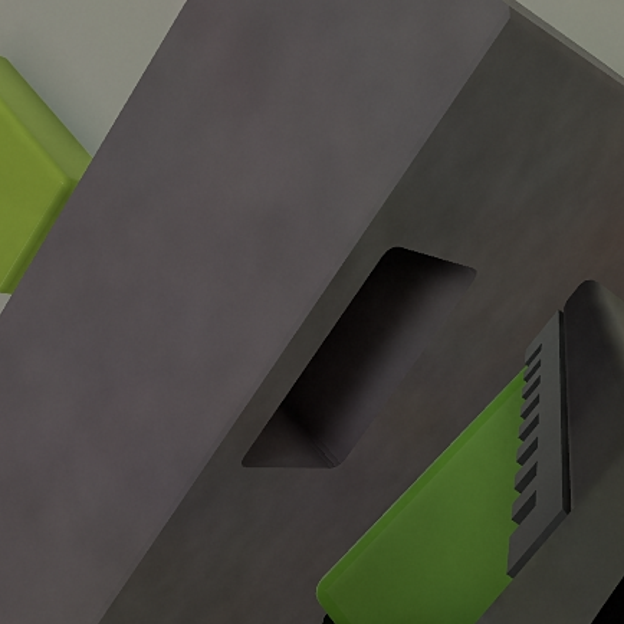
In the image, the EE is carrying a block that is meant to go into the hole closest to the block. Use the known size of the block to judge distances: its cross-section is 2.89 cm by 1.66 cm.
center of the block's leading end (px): [466, 478]
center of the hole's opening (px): [362, 366]
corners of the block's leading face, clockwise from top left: [552, 329], [610, 380], [394, 604], [302, 590]
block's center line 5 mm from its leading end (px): [503, 519]
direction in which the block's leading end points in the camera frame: [-0.63, -0.64, 0.45]
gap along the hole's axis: 25.5 mm
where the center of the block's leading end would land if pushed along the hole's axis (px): [298, 298]

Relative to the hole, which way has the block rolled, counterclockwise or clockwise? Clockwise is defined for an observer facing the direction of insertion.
clockwise

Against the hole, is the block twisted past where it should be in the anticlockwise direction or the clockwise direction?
clockwise

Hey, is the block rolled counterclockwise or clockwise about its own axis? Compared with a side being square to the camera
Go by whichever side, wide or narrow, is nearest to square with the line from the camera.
counterclockwise

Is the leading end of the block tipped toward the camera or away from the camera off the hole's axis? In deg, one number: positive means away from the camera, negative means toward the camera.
0

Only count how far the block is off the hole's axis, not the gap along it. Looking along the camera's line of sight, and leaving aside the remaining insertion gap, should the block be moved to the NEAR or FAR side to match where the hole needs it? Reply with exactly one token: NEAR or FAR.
FAR

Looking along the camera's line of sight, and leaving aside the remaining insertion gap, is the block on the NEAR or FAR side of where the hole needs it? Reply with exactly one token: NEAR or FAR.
NEAR
